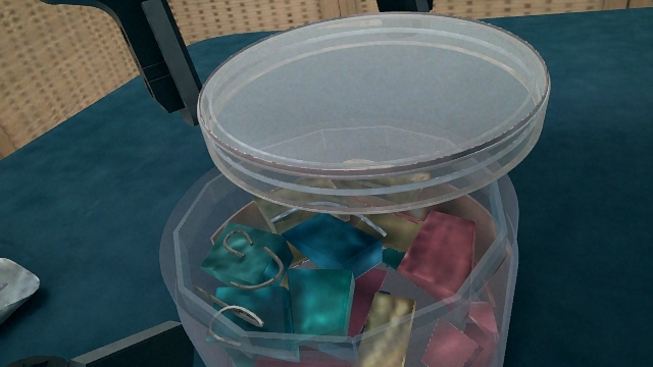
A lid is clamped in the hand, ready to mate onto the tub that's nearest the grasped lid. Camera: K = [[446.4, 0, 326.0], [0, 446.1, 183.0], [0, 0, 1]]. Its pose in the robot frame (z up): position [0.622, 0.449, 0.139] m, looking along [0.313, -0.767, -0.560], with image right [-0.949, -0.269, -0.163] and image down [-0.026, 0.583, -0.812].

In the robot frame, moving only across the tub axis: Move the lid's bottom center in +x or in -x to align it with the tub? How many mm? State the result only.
+x, 6 mm
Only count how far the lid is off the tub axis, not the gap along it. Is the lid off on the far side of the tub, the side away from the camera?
Yes
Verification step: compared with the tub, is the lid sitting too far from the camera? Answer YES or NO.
YES
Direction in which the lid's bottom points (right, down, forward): [0.12, 0.78, 0.62]
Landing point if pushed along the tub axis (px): [372, 147]
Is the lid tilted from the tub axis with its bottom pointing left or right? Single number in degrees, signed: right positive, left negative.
-3
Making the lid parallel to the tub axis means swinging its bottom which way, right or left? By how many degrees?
Right, 3 deg
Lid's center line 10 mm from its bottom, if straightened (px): [363, 75]
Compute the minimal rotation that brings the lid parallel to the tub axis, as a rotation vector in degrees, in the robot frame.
[3, 4, 0]
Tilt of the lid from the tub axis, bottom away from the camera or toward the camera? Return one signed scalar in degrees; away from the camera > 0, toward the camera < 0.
4
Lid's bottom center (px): [367, 106]
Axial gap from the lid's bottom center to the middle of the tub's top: 15 mm
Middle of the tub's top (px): [332, 202]
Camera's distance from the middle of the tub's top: 12.6 cm
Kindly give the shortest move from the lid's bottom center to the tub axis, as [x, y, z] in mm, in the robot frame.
[5.7, 29.8, 0.0]
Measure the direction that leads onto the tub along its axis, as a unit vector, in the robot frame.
[0.00, 0.00, -1.00]
